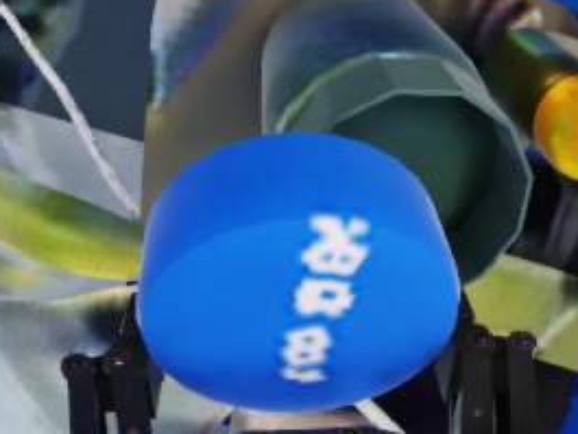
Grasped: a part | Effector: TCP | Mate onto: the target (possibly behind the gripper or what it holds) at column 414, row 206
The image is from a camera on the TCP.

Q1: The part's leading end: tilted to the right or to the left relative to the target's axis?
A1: right
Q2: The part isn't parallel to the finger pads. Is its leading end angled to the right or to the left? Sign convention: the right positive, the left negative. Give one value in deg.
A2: -1
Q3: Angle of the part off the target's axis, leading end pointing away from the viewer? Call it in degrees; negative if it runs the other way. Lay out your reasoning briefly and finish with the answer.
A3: Leading end at [292, 249]
30 mm back along its center line: [299, 345]
If it were straight, that would be at [298, 327]
The difference has a component of 19.8 px away from the viewer
At about 3.45 px/mm, that's 19.8 / 3.45 = 5.7 mm
Its tail end leans asin(5.7 / 30) = 11° that way, so its leading end points toward the viewer
Answer: -11
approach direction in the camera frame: [-0.01, -0.39, 0.92]
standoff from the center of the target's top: 9.1 mm
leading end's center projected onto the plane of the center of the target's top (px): [290, 230]
